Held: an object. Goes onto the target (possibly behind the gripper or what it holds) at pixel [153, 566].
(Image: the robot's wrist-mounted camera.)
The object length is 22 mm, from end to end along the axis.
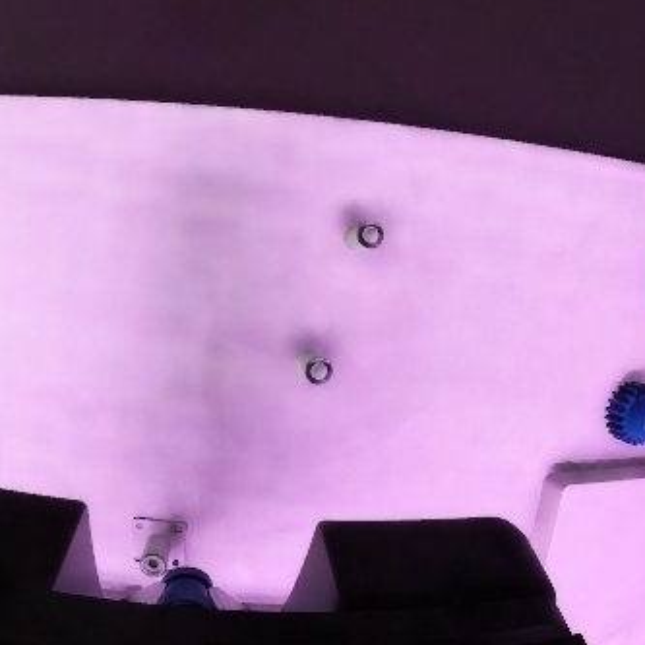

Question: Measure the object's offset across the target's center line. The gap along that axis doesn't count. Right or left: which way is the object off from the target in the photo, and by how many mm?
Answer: Right, 10 mm
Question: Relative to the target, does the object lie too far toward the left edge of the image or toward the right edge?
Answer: It lies too far toward the right edge.
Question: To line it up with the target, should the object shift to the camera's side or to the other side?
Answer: the other side
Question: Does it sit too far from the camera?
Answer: No.
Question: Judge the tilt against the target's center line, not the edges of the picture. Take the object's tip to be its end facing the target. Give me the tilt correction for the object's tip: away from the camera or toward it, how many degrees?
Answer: Away from the camera, 8°
